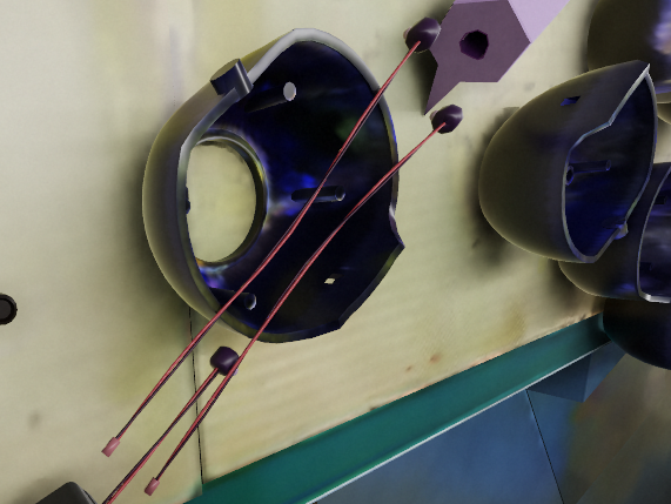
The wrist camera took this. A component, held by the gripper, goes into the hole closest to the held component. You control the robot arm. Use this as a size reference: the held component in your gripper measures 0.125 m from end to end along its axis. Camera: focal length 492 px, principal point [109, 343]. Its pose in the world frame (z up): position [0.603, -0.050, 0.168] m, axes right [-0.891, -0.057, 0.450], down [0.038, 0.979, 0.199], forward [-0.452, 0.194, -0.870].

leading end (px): [232, 353]
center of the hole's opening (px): [475, 44]
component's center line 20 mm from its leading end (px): [176, 417]
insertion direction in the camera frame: [0.68, -0.71, 0.19]
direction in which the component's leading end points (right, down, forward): [0.67, -0.71, 0.18]
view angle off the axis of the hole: 36 degrees
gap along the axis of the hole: 122.5 mm
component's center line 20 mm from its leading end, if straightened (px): [176, 416]
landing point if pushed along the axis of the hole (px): [509, 43]
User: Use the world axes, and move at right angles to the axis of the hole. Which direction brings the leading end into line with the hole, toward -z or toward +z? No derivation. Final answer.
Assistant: -z
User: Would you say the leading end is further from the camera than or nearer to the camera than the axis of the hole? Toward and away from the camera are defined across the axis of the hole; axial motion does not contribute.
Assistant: nearer
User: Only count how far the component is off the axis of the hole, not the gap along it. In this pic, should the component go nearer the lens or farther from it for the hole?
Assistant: Farther
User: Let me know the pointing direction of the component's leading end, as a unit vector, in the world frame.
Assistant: [-0.71, -0.70, 0.00]
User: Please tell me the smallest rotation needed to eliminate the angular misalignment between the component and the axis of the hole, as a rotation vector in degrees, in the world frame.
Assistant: [0, 0, -1]
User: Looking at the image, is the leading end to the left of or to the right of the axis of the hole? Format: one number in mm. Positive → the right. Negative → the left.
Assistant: 7.0
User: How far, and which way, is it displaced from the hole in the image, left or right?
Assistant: 7.0 mm right
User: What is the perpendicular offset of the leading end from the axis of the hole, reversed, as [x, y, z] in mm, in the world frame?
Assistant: [1.9, -1.9, -8.1]
